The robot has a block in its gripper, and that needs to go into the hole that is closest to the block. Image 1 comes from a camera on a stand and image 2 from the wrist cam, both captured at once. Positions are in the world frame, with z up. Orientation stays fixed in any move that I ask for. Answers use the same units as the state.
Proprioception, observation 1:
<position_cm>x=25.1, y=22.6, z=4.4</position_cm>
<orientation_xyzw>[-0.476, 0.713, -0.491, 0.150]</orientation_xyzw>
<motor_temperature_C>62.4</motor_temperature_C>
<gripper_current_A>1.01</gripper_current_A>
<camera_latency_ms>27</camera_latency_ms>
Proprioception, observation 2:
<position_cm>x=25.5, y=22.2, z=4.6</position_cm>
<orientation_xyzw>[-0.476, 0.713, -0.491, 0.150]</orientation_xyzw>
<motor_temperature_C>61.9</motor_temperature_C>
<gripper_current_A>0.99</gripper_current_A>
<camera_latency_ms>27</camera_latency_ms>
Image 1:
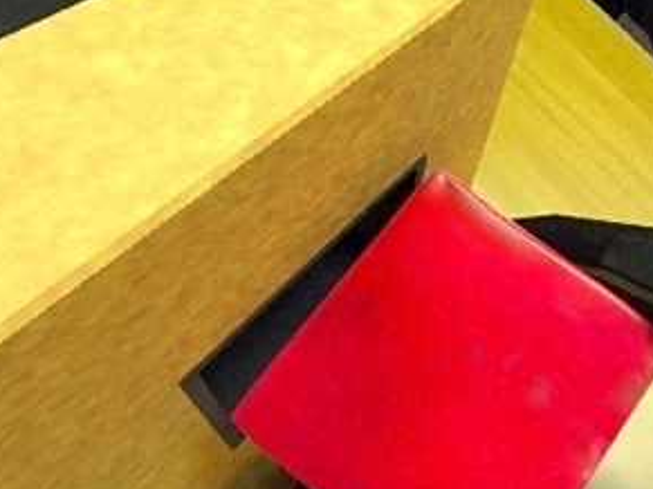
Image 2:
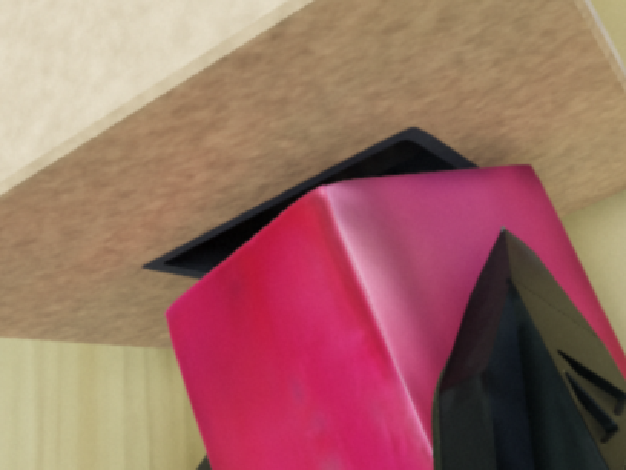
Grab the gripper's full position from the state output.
x=25.5, y=22.2, z=4.6
